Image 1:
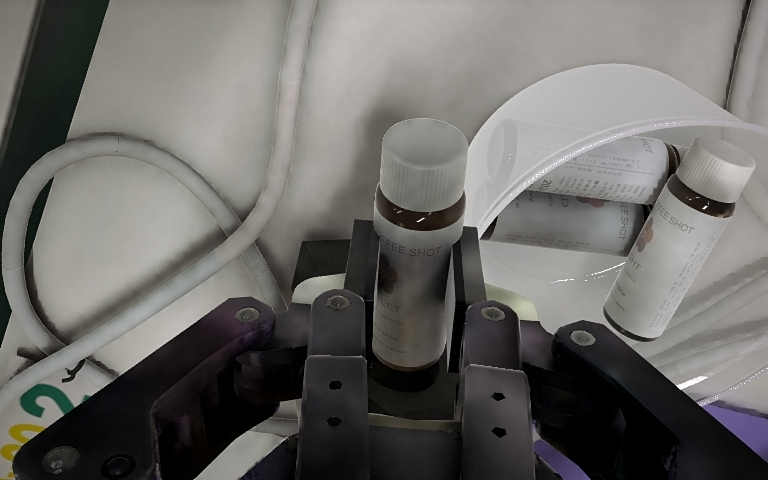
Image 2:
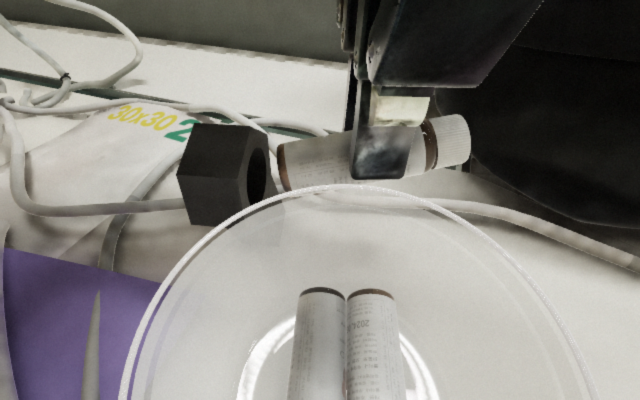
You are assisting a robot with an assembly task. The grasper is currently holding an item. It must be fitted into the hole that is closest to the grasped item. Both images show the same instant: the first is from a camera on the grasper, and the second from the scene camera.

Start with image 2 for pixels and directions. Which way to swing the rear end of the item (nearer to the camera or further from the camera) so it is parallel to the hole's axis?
nearer

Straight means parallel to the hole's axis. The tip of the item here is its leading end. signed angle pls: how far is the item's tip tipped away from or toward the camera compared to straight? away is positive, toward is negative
-4°

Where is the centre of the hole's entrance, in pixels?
[257, 178]

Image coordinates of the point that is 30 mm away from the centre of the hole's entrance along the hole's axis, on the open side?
[323, 183]

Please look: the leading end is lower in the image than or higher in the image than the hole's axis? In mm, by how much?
higher, 3.8 mm

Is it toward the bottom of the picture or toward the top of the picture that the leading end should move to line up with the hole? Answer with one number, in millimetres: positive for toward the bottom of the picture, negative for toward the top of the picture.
+3.8

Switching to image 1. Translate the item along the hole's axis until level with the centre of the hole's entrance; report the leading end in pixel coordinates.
[397, 369]

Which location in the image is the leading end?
[407, 343]

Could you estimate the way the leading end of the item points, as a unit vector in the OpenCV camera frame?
[-0.04, 0.73, 0.69]

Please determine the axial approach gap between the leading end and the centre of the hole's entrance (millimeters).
11.6 mm

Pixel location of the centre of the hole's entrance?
[399, 360]

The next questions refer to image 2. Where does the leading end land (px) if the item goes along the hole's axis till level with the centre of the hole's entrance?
[256, 169]

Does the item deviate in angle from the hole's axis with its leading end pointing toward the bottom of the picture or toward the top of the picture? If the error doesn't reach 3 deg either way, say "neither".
down

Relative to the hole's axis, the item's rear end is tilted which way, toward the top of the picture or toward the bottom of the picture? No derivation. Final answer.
up

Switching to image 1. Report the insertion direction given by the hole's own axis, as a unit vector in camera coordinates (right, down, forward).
[-0.25, 0.80, 0.55]

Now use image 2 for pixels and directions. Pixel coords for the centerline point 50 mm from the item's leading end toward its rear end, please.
[395, 150]

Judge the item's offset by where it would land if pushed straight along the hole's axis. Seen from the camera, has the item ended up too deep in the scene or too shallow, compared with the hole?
Too shallow

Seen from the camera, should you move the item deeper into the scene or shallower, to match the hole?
Deeper

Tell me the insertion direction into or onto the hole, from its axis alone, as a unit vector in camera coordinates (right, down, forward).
[-0.99, -0.08, 0.11]

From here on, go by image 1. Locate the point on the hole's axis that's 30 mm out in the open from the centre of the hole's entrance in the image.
[424, 290]

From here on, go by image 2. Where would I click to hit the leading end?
[282, 171]

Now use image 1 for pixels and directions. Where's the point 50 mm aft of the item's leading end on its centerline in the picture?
[418, 225]
